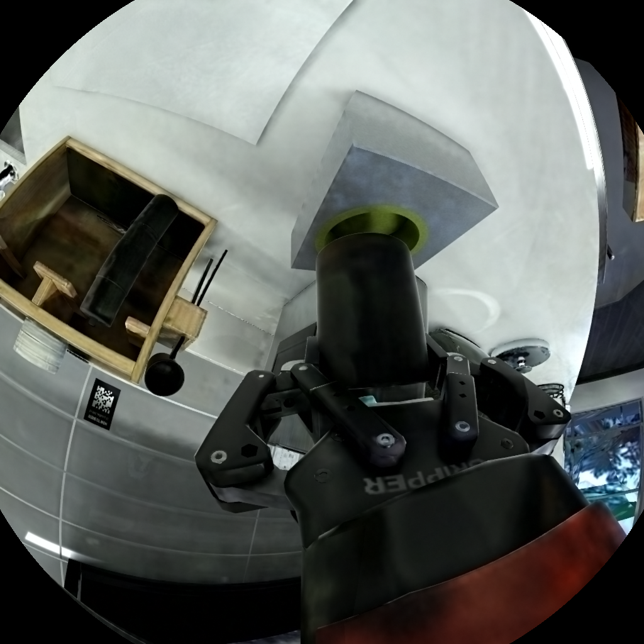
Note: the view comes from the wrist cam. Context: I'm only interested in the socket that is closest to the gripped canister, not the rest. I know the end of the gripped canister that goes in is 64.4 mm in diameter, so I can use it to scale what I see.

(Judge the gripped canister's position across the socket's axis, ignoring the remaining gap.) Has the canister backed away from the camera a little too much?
Yes
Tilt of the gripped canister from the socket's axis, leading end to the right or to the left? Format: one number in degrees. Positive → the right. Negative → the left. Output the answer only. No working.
0
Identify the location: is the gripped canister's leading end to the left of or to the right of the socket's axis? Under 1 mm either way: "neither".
Left
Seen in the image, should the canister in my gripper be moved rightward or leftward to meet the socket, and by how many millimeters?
Rightward, 8 mm
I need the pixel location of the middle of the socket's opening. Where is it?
[372, 242]
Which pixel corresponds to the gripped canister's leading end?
[363, 258]
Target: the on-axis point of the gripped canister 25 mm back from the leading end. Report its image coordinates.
[366, 292]
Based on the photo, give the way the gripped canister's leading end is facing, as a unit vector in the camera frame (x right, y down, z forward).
[-0.04, -0.96, 0.29]
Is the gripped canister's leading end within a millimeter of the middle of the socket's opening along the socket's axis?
No
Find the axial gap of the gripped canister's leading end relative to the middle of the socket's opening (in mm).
9
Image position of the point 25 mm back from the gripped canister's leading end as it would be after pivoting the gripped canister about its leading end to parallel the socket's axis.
[367, 292]
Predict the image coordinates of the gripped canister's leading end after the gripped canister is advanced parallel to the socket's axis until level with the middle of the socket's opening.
[361, 246]
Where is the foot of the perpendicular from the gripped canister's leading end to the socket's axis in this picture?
[374, 254]
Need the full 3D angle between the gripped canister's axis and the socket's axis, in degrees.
1
